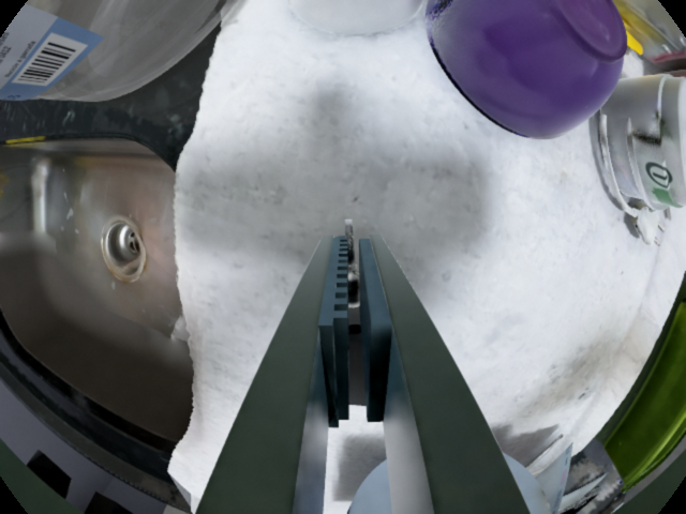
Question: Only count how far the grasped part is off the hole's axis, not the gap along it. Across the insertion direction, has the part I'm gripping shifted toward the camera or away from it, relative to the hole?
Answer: It has shifted away from the camera.
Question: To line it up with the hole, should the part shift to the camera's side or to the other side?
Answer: the camera's side
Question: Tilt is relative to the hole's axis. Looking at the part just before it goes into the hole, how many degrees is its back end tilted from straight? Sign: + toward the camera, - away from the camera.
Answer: +2.6°
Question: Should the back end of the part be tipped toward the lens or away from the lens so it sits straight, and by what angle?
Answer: Away from the lens, 2.6°
